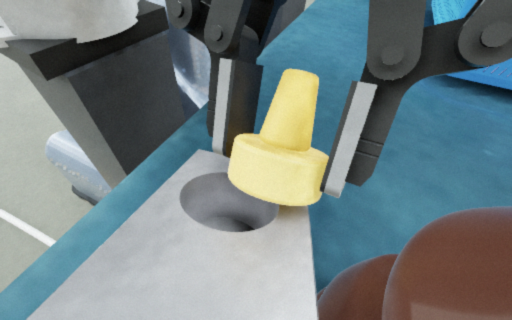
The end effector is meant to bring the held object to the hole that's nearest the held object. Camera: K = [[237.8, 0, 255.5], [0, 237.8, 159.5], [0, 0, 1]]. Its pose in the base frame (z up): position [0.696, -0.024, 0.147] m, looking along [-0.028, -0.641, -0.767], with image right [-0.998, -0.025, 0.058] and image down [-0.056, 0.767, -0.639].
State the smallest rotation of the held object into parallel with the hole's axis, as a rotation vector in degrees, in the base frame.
[-10, 3, 0]
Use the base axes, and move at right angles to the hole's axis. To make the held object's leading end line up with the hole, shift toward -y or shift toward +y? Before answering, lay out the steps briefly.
Move to the right ≈ -16.0 mm, along [-0.99, 0.14, -0.06]
Move further from the camera ≈ -5.8 mm, along [-0.10, -0.90, -0.43]
y: -16.0 × 0.14 + -5.8 × -0.9 = 3.0 mm
Final answer: +y
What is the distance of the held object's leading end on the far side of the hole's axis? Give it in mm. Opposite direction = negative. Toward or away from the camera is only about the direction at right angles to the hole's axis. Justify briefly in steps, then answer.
Leading end at (273, 184), hole at (230, 196)
Gap along the axis ≈ 6.0 mm
Pushed straight in, it lands at (270, 196)
Its miss has a component of 7.9 px further from the camera
Scale that way ≈ 1.36 px/mm
Offset = 7.9 / 1.36 = 5.8 mm
Final answer: 5.8
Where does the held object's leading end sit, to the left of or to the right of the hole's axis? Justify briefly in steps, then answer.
Leading end at (273, 184), hole at (230, 196)
Gap along the axis ≈ 6.0 mm
Pushed straight in, it lands at (270, 196)
Its miss has a component of 38.5 px to the right
Scale that way ≈ 2.41 px/mm
Offset = 38.5 / 2.41 = 16.0 mm
Final answer: Right
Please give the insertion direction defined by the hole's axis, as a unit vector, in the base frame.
[0.11, 0.42, -0.90]
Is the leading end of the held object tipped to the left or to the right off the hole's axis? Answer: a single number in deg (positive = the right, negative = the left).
-2
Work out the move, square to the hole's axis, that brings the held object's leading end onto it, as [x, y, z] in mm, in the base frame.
[16.4, 3.1, 3.5]
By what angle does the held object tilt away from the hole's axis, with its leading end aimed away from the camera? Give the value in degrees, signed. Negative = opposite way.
-10
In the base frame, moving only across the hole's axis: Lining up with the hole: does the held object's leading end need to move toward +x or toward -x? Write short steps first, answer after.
Move to the right ≈ -16.0 mm, along [-0.99, 0.14, -0.06]
Move further from the camera ≈ -5.8 mm, along [-0.10, -0.90, -0.43]
x: -16.0 × -0.99 + -5.8 × -0.1 = 16.4 mm
Final answer: +x
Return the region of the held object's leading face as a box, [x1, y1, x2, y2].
[227, 168, 319, 207]
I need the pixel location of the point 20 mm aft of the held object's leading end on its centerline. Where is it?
(285, 138)
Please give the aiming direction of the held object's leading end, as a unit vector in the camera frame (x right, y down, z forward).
[-0.22, 0.94, 0.25]
